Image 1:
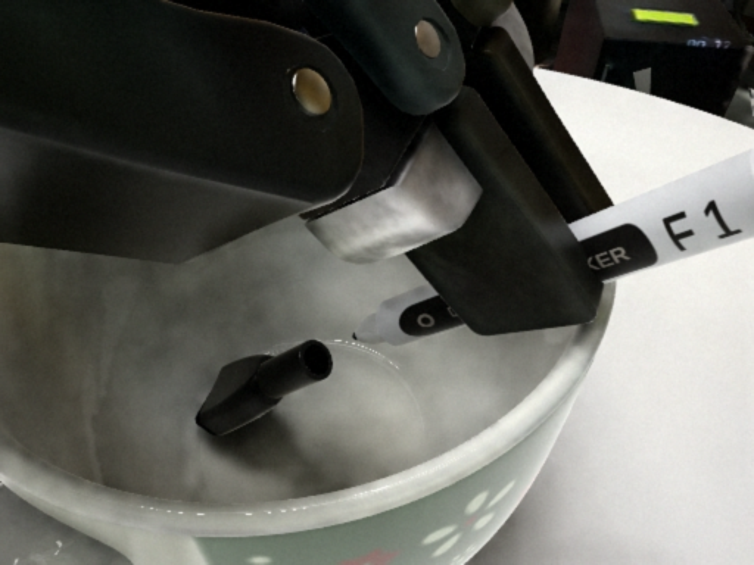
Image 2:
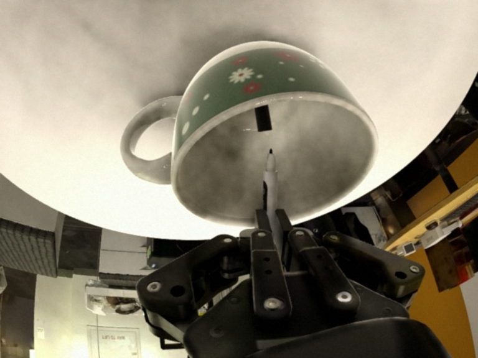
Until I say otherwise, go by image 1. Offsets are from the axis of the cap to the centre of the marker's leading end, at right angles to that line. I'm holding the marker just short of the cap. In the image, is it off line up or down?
up
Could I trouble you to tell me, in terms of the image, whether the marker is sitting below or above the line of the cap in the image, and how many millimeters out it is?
Above, 1.2 mm
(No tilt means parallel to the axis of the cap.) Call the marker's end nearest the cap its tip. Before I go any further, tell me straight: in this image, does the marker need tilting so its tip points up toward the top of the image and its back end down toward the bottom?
No
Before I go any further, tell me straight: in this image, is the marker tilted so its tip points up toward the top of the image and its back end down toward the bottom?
Yes
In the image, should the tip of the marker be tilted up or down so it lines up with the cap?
down
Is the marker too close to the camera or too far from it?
Too far
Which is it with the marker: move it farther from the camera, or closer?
Move it closer to the camera, 1.9 mm.
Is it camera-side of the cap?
No.
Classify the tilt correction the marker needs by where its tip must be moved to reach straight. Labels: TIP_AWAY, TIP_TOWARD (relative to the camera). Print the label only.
TIP_TOWARD
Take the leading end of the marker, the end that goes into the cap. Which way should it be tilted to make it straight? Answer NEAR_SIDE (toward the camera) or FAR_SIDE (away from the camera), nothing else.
NEAR_SIDE
